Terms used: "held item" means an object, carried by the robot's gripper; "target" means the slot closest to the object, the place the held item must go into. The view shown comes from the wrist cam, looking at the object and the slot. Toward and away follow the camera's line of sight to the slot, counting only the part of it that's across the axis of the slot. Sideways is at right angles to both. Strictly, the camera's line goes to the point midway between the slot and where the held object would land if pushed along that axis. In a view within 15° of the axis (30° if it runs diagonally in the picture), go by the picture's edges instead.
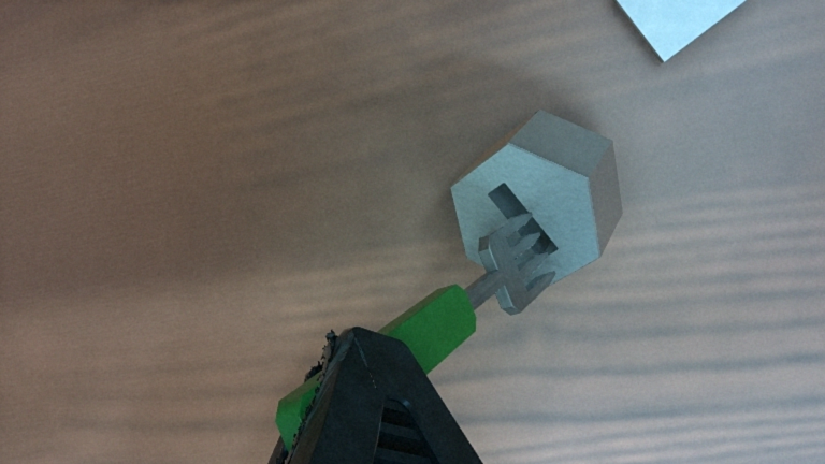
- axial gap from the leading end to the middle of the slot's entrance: 2.9 mm
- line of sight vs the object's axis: 26°

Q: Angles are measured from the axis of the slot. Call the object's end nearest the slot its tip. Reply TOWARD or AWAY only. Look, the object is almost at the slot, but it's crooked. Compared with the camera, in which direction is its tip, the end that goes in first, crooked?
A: AWAY

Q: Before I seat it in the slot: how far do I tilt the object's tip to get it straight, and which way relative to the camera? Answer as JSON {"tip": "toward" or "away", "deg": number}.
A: {"tip": "toward", "deg": 7}
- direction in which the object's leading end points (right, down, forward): [0.49, -0.26, 0.83]

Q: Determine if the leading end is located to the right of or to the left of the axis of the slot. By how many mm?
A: right, 7.7 mm

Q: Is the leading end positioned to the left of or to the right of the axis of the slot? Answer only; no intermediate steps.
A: right

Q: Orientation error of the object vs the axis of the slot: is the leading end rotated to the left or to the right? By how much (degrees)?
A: right, 8°

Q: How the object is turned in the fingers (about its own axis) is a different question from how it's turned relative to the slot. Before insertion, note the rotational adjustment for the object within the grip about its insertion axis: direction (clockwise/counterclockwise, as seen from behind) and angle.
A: Counterclockwise, 20°

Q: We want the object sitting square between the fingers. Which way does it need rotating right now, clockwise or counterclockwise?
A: It needs rotating counterclockwise, by 20°.
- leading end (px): [538, 244]
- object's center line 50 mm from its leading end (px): [464, 303]

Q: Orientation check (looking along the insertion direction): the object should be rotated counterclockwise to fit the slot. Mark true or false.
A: True

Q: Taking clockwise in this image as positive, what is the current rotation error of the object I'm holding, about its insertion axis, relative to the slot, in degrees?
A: +14°
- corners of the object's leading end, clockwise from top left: [520, 214], [531, 210], [557, 274], [546, 277]
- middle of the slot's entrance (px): [522, 221]
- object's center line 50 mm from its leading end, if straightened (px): [476, 339]

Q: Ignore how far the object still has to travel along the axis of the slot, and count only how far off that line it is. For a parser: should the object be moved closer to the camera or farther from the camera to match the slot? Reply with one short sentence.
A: It should be moved closer to the camera.

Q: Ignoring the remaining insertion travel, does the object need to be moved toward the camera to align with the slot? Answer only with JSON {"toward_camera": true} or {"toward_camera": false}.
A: {"toward_camera": true}
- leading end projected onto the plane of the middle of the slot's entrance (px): [541, 240]
